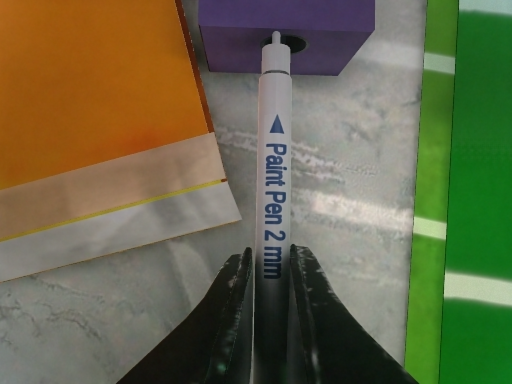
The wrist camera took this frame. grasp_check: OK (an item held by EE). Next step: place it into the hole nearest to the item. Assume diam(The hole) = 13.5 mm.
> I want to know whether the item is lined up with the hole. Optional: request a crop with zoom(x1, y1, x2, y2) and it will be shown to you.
zoom(180, 0, 350, 170)
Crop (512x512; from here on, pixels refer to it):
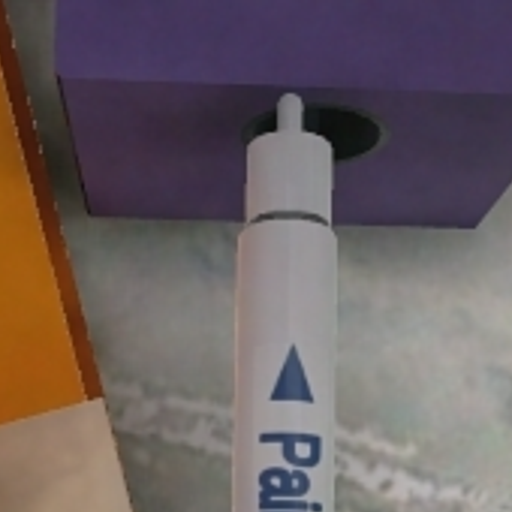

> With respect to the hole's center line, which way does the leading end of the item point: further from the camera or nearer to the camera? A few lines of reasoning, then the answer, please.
If it were straight, the item would be seen about 65° from end-on
It's seen about 61° from end-on
Its back end leans 65 - 61 = 4° nearer to the camera, so its leading end points further from the camera
So: further

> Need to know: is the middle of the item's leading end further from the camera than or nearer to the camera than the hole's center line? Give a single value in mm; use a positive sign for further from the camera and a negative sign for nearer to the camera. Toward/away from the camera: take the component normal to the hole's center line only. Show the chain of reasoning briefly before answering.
Leading end at (290, 95), hole at (315, 137)
Gap along the axis ≈ 0.9 mm
Pushed straight in, it lands at (290, 85)
Its miss has a component of 51.8 px nearer to the camera
Scale that way ≈ 4.39 px/mm
Offset = 51.8 / 4.39 = 11.8 mm
So: -11.8
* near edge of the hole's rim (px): (316, 108)
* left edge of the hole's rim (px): (250, 137)
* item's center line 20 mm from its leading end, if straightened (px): (287, 305)
